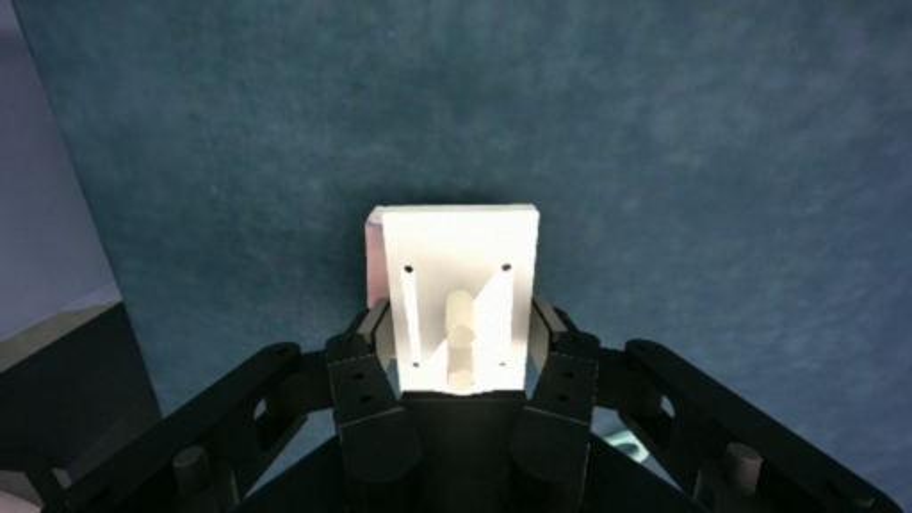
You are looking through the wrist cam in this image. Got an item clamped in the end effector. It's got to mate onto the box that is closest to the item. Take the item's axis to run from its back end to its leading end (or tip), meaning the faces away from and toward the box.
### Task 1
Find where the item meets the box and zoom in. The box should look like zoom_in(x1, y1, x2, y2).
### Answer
zoom_in(370, 150, 690, 470)
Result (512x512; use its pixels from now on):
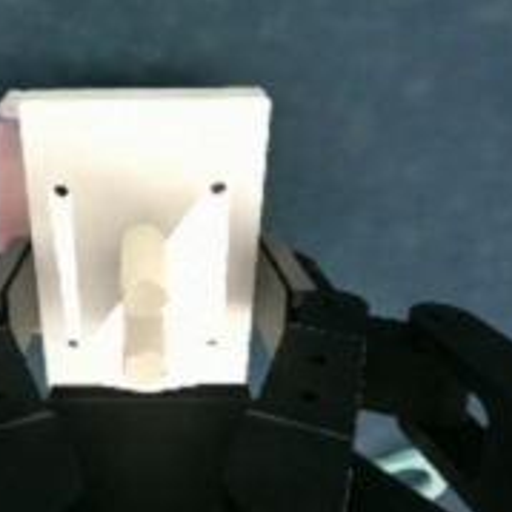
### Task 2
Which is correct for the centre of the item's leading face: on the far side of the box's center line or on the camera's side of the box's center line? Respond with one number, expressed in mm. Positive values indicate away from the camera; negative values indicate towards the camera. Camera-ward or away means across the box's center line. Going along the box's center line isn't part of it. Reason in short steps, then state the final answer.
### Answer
Leading end at [145, 255], box at [85, 243]
Gap along the axis ≈ 2.3 mm
Pushed straight on, it lands at [145, 250]
Its miss has a component of 2.4 px away from the camera
Scale that way ≈ 2.92 px/mm
Offset = 2.4 / 2.92 = 0.8 mm
Final answer: +0.8
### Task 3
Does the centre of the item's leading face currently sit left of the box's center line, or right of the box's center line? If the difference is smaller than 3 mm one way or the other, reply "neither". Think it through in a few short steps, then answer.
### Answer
Leading end at [145, 255], box at [85, 243]
Gap along the axis ≈ 2.3 mm
Pushed straight on, it lands at [145, 250]
Its miss has a component of 60.3 px right
Scale that way ≈ 3.46 px/mm
Offset = 60.3 / 3.46 = 17.4 mm
Final answer: right
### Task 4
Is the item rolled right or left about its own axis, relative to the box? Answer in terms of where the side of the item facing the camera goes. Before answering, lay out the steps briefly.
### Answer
Across its leading end, its midline runs from [41, 256] to [248, 254]
Matched to the box, that would run from [41, 247] to [247, 262]
So it's rolled about 6° left
Final answer: left
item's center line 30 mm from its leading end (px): [146, 325]
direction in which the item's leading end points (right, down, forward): [0.00, -0.41, 0.91]
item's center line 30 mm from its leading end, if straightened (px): [145, 326]
